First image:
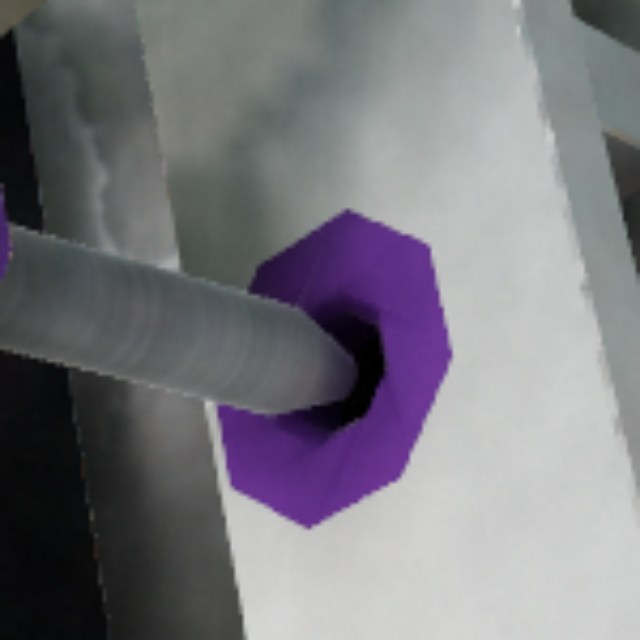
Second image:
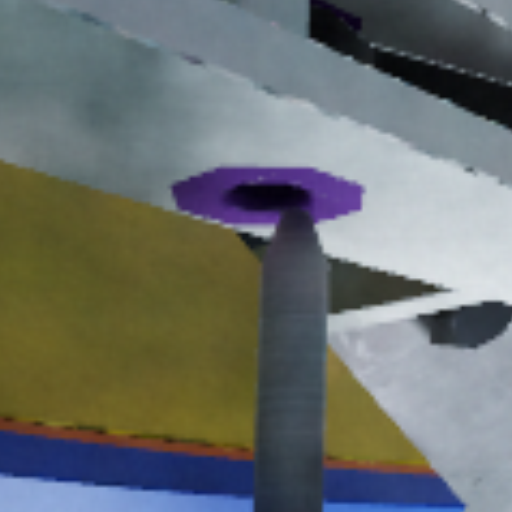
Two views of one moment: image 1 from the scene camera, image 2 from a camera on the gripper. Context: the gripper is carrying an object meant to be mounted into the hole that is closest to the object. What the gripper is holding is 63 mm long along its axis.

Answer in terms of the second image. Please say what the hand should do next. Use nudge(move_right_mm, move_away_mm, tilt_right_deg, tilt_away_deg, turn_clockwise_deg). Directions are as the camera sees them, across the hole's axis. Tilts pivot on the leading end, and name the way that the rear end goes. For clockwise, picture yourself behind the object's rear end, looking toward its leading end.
nudge(-2.6, 0.1, 1, -4, 0)
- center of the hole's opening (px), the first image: [327, 368]
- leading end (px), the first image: [343, 377]
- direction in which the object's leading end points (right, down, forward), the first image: [0.70, 0.11, 0.70]
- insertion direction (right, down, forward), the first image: [0.66, 0.16, 0.73]
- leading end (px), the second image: [296, 210]
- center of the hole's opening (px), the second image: [267, 198]
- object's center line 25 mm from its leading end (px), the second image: [288, 492]
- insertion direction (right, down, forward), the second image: [-0.01, -0.92, 0.39]
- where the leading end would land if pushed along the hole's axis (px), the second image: [296, 198]
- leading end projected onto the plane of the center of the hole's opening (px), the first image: [357, 382]
